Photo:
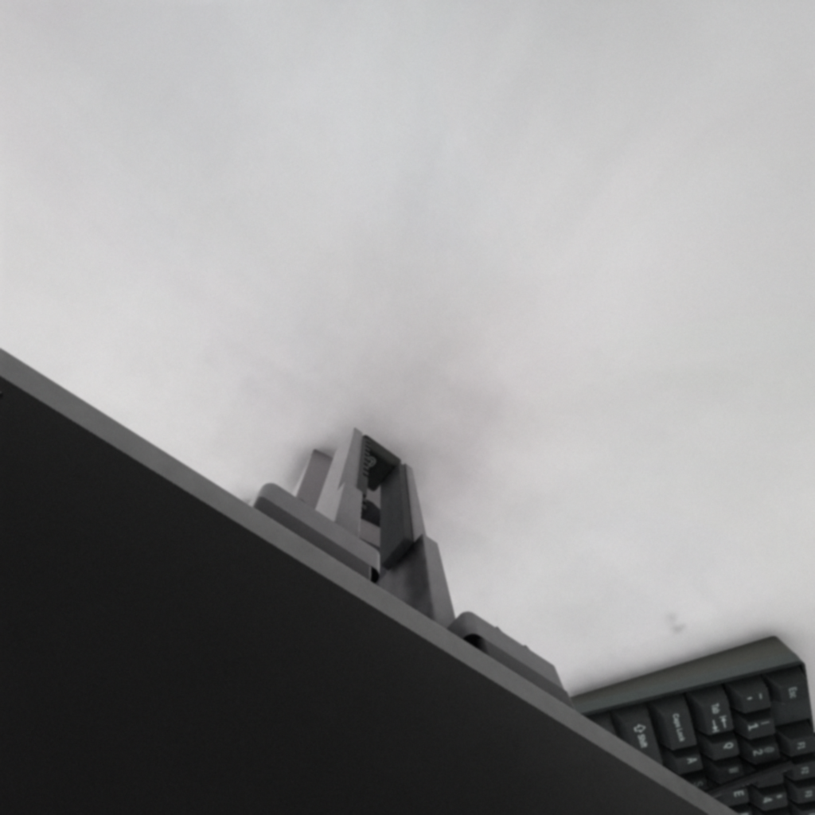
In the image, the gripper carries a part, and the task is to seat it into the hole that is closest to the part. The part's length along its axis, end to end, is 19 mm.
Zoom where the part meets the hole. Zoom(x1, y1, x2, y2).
zoom(250, 380, 450, 580)
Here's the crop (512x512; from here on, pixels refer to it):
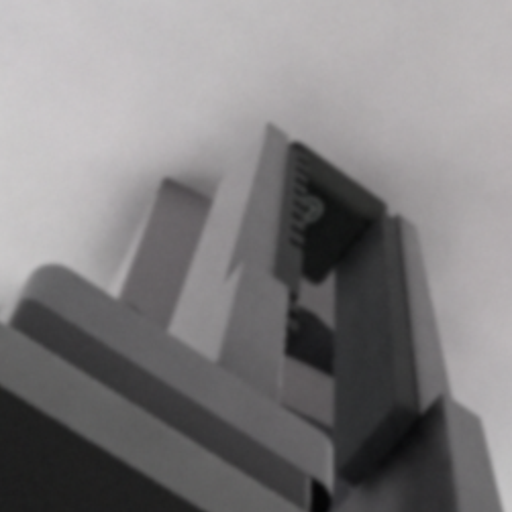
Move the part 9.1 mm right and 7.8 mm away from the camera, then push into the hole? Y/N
No. Tilt the part's tail end 10° left, pivoting on its leading end. Then make that move, and guide it straight in.
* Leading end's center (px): (269, 260)
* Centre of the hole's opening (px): (294, 330)
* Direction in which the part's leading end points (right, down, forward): [-0.63, 0.73, 0.28]
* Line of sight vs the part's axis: 63°
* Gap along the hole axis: 11.9 mm
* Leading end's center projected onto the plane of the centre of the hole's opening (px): (233, 320)
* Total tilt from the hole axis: 10°
